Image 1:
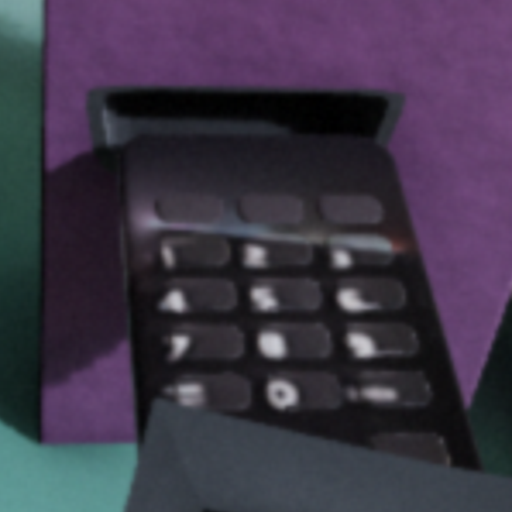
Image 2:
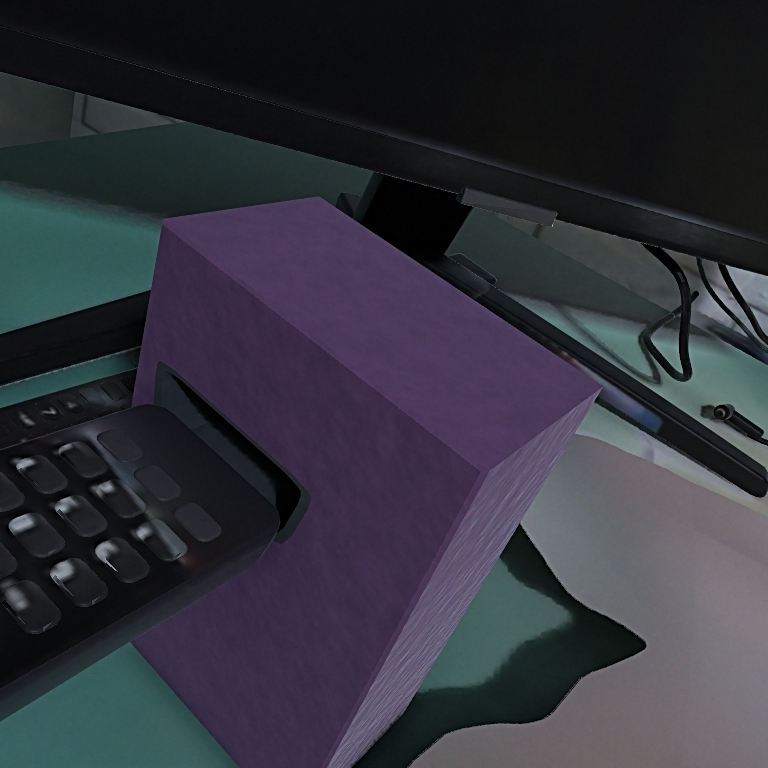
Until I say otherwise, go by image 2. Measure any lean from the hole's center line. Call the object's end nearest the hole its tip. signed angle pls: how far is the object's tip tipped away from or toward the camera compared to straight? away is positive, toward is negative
+3.9°
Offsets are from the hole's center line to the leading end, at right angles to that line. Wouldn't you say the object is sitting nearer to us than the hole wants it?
No
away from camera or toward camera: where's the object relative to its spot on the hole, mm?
away from camera, 3.9 mm
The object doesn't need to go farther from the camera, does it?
No, it doesn't.
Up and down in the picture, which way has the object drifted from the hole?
Down
